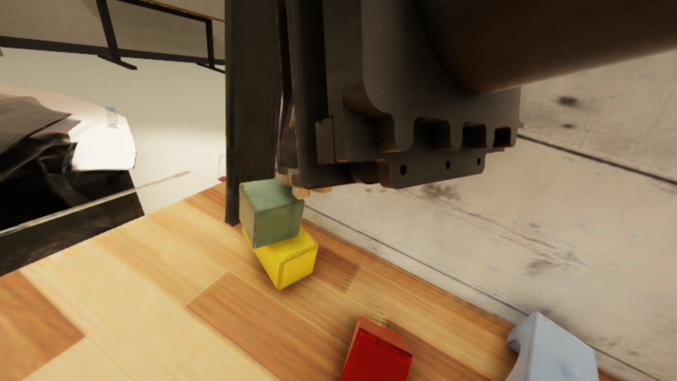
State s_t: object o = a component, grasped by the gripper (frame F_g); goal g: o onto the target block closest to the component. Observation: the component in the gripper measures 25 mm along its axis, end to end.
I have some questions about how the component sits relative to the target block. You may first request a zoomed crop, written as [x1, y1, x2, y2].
[200, 110, 410, 320]
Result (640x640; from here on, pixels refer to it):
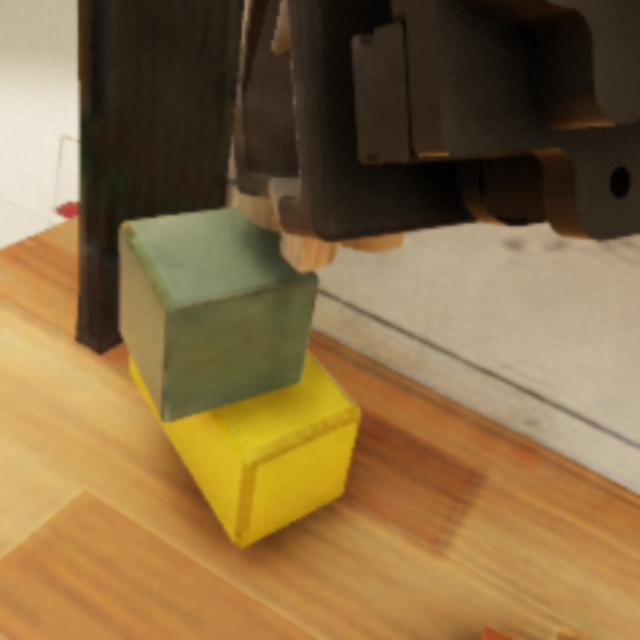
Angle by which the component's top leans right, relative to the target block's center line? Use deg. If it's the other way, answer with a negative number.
0.2
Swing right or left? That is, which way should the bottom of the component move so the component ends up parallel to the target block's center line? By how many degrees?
Right, 0.2 deg
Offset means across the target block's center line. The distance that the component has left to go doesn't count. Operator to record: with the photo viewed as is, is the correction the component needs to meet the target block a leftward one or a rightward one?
Leftward
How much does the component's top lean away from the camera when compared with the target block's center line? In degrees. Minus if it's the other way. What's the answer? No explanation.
0.1
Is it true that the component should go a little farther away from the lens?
No
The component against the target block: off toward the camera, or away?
away
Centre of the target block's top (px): (220, 247)
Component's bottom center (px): (319, 228)
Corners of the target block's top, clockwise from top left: (118, 219), (259, 201), (322, 276), (168, 308)
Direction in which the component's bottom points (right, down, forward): [-0.22, 0.83, 0.51]
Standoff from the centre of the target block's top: 4.3 mm
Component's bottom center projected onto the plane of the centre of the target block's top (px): (316, 245)
